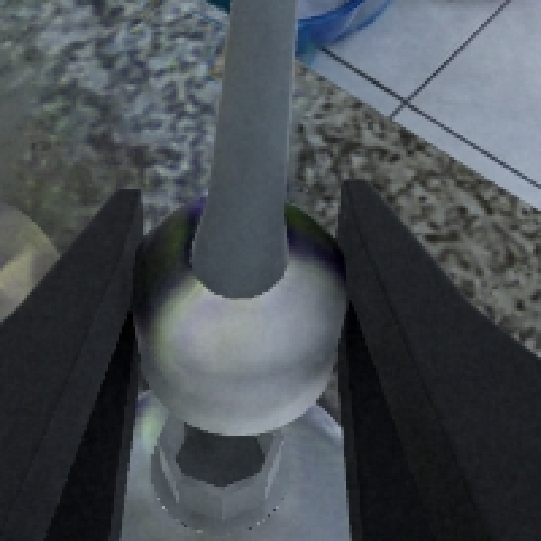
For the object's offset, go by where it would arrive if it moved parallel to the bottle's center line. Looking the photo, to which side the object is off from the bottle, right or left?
Right
